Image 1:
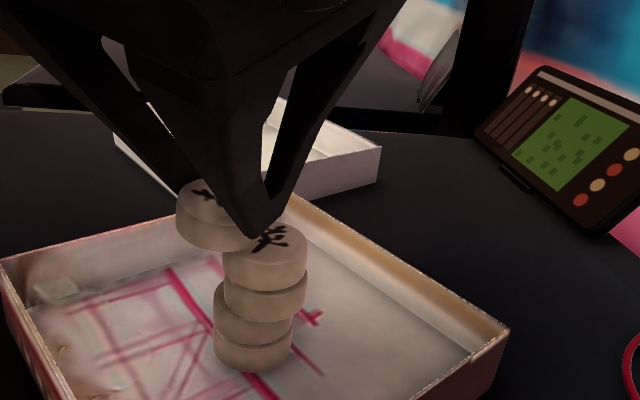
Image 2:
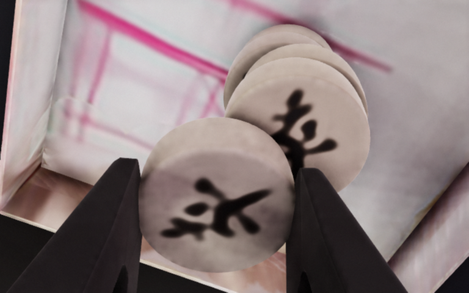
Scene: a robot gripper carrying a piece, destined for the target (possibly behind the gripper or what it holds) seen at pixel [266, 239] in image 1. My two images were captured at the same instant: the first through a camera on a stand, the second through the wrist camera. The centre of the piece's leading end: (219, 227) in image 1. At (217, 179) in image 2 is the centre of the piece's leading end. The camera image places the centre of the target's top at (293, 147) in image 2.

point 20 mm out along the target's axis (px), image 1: (271, 180)
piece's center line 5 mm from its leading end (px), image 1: (221, 213)
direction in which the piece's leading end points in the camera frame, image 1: [-0.21, 0.84, 0.49]
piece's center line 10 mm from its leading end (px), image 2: (216, 215)
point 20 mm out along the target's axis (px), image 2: (296, 220)
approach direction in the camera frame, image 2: [0.10, -0.50, 0.86]
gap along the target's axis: 2.2 mm
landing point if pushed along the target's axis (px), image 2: (219, 173)
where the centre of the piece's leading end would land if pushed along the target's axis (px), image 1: (219, 233)

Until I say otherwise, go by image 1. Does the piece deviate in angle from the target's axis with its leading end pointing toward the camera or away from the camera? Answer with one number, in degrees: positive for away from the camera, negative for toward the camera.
5

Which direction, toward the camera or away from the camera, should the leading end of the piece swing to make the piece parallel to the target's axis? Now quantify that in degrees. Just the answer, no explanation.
5° toward

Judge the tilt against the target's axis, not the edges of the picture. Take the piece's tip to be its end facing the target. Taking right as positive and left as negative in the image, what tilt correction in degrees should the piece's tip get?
5°

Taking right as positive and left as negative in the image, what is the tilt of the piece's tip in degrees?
-5°

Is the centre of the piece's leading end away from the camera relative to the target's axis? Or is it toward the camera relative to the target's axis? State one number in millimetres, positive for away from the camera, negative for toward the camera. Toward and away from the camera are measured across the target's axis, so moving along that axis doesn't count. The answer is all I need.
2.2

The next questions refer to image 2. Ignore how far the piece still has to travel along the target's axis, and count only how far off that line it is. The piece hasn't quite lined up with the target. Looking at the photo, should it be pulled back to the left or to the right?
It should be pulled back to the right.

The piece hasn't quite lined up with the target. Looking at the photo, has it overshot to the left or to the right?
It has overshot to the left.

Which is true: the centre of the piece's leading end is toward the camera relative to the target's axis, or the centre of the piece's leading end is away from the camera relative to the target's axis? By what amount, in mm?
7.3 mm away

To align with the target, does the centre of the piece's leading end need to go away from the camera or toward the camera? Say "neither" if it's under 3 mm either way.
toward
